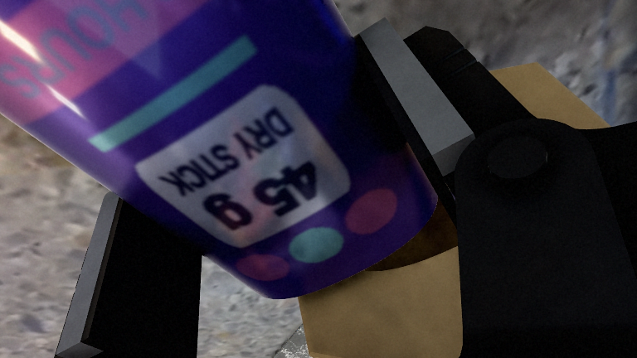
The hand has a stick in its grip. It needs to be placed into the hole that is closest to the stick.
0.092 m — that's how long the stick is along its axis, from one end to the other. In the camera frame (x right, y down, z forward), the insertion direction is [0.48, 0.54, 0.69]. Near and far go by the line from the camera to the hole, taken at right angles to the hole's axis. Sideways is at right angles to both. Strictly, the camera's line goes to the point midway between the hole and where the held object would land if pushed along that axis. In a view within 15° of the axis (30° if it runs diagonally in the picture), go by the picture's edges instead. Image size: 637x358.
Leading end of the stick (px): [336, 230]
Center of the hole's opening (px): [430, 196]
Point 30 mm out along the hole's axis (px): [384, 115]
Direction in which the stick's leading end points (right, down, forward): [0.49, 0.58, 0.65]
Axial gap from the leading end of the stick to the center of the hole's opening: 3.6 mm
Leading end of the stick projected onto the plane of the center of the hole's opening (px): [343, 236]
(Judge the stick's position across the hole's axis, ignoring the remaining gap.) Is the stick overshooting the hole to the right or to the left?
left
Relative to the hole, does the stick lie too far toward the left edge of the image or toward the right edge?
It lies too far toward the left edge.
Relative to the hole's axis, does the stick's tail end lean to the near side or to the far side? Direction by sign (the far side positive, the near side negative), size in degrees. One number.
3
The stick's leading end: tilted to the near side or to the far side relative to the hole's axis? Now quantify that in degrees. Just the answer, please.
Near side, 3°
